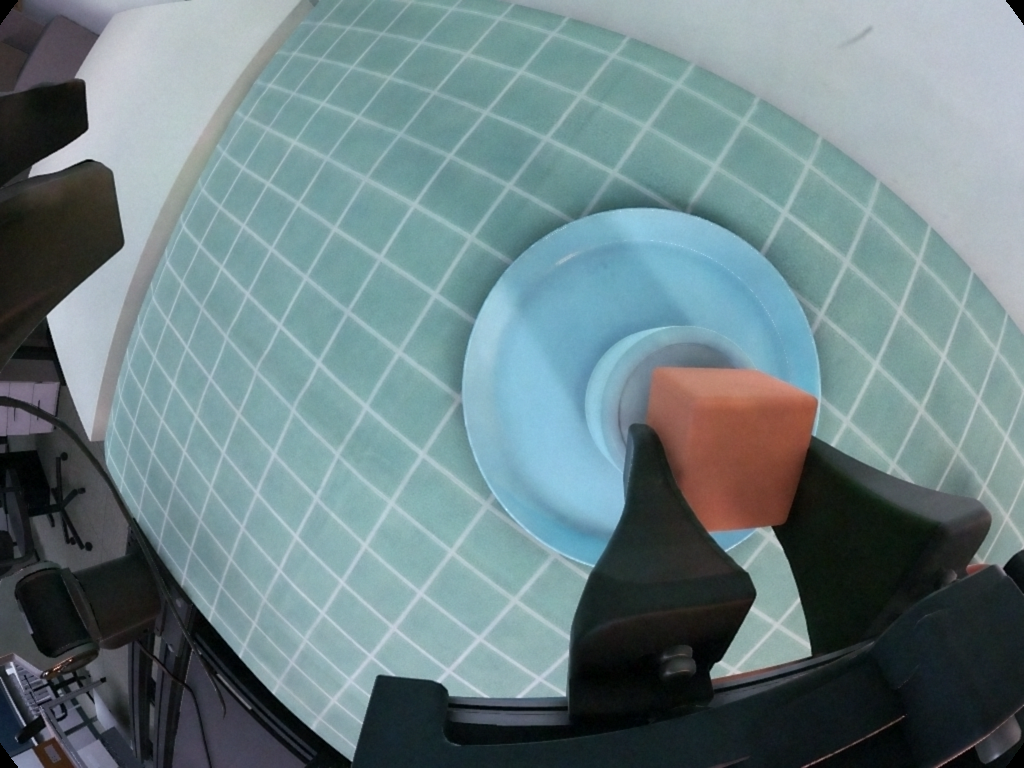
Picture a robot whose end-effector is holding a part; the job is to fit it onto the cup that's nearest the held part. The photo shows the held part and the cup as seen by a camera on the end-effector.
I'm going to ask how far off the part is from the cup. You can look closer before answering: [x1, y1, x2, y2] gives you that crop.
[560, 260, 880, 580]
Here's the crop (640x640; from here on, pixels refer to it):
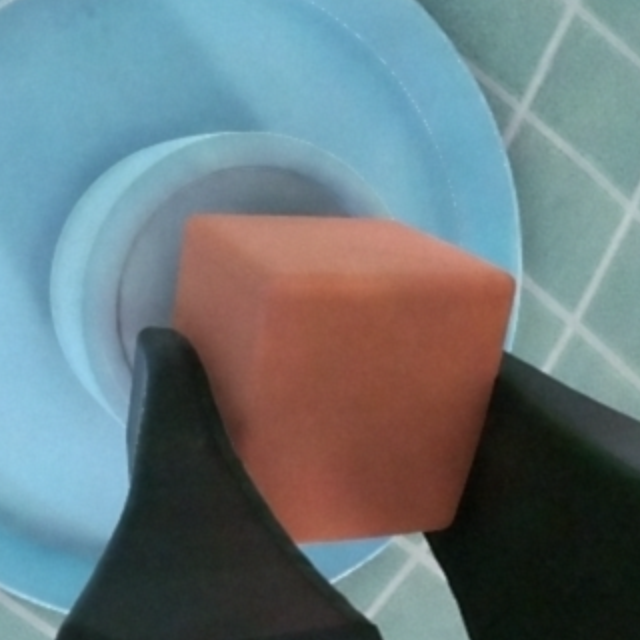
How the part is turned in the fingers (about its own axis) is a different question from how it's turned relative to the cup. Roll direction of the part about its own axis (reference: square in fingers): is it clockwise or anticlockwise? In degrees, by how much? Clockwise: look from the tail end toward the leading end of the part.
5° clockwise
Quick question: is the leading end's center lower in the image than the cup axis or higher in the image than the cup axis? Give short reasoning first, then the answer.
Leading end at (280, 330), cup at (255, 308)
Gap along the axis ≈ 9.1 mm
Pushed straight on, it lands at (269, 325)
Its miss has a component of 17.4 px toward the bottom of the picture
Scale that way ≈ 6.31 px/mm
Offset = 17.4 / 6.31 = 2.8 mm
=> lower
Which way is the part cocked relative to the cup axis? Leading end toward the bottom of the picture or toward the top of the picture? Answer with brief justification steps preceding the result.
Leading end at (280, 330)
30 mm back along its center line: (363, 413)
If it were straight, that would be at (332, 353)
The difference has a component of 63.2 px toward the bottom of the picture
At about 8.54 px/mm, that's 63.2 / 8.54 = 7.4 mm
Its tail end leans asin(7.4 / 30) = 14° that way, so its leading end points toward the top of the picture
=> up
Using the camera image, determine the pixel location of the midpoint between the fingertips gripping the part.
(283, 364)
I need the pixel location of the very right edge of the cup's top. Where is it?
(416, 306)
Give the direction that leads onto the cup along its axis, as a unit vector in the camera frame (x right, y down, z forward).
[0.23, 0.01, 0.97]
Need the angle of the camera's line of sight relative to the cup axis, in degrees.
11
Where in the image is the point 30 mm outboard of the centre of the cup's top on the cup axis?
(296, 323)
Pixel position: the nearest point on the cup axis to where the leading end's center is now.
(266, 312)
